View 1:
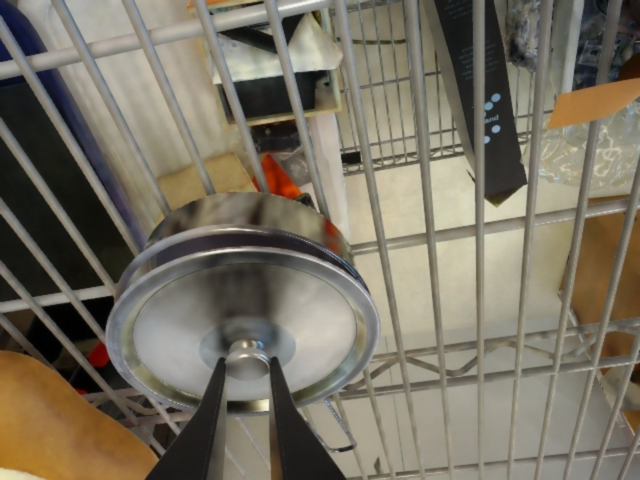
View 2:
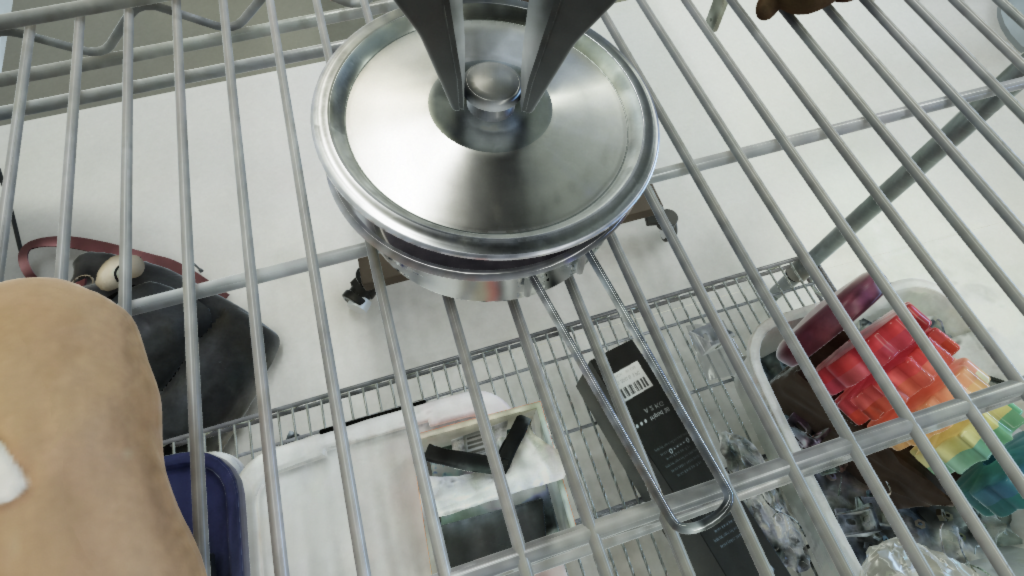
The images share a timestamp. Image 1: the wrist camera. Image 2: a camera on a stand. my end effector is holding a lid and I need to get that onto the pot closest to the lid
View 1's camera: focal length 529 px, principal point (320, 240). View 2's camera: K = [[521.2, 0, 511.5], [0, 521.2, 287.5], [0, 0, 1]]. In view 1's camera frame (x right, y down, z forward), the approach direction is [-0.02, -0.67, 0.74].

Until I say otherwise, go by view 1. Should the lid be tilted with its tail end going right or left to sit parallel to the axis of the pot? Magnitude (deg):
5° left
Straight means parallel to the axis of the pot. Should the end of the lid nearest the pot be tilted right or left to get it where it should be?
right
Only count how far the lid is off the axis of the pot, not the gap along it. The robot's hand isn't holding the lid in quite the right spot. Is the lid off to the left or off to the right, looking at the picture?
It's off to the right.
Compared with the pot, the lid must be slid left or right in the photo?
Left
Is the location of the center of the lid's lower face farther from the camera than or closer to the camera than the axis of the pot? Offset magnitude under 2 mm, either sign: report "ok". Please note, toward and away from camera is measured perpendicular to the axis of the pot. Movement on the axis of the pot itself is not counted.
ok
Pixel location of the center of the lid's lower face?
(247, 339)
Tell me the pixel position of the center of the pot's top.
(246, 325)
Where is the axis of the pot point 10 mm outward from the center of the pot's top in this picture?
(244, 346)
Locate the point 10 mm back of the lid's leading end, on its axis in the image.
(248, 361)
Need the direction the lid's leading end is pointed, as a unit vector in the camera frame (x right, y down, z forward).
[-0.11, -0.67, 0.74]
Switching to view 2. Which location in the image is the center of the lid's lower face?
(489, 116)
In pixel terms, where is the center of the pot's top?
(487, 134)
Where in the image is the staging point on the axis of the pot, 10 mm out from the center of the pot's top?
(485, 109)
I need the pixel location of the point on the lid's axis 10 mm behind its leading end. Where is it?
(492, 90)
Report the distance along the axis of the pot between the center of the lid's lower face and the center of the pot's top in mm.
7.0 mm
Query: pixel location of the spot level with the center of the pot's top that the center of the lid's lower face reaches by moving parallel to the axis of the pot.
(490, 133)
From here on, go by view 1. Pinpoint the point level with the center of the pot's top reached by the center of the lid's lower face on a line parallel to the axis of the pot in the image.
(249, 324)
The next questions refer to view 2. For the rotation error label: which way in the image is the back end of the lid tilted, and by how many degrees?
Right, 5°
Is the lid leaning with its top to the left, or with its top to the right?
Top to the right
